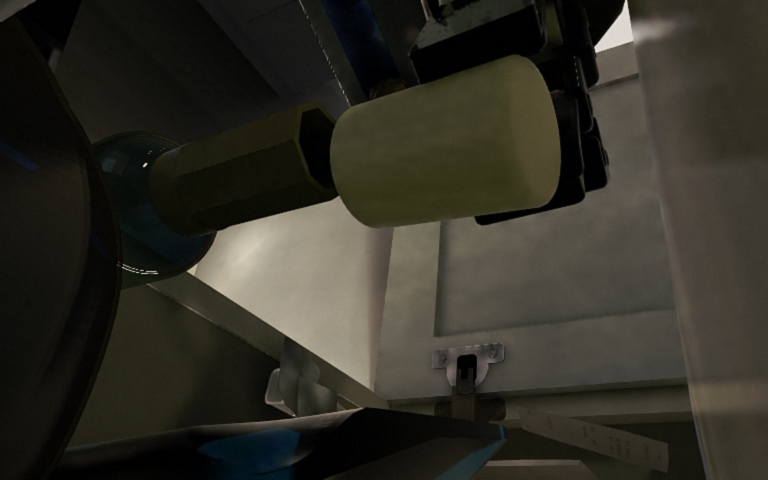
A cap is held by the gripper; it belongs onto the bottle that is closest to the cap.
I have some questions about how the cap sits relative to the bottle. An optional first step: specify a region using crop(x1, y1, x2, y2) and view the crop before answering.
crop(170, 0, 560, 390)
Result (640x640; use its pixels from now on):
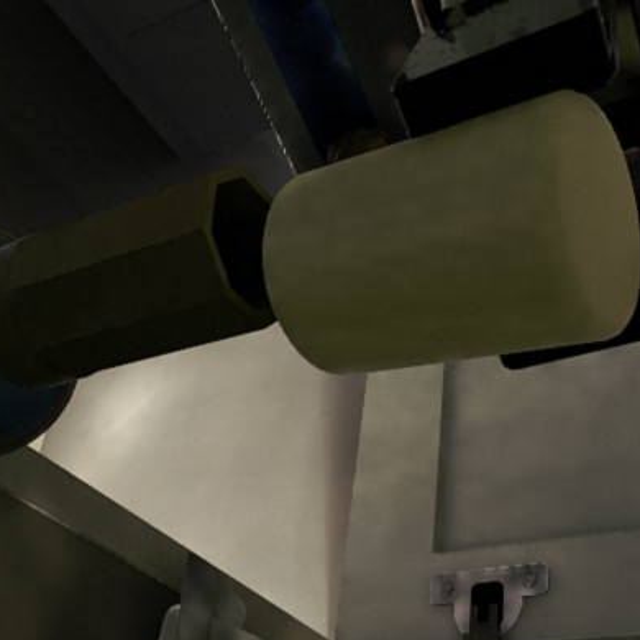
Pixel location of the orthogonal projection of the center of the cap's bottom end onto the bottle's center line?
(311, 227)
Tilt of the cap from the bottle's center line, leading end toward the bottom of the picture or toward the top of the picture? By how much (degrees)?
2.8° up
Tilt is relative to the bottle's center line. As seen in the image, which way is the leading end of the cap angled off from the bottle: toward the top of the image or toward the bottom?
top
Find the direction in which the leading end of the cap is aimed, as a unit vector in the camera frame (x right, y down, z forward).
[-0.81, 0.09, 0.58]
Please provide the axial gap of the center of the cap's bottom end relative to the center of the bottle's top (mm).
8.2
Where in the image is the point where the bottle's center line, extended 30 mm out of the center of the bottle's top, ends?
(485, 174)
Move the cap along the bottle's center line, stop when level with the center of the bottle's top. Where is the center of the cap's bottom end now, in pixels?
(268, 292)
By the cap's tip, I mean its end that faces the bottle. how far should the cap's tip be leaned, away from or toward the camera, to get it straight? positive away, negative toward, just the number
-11.4°
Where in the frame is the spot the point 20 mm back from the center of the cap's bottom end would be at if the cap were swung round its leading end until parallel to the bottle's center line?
(484, 232)
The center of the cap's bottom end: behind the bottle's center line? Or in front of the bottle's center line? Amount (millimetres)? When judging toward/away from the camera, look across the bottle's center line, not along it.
0.2 mm behind
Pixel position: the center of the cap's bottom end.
(326, 276)
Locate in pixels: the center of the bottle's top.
(253, 245)
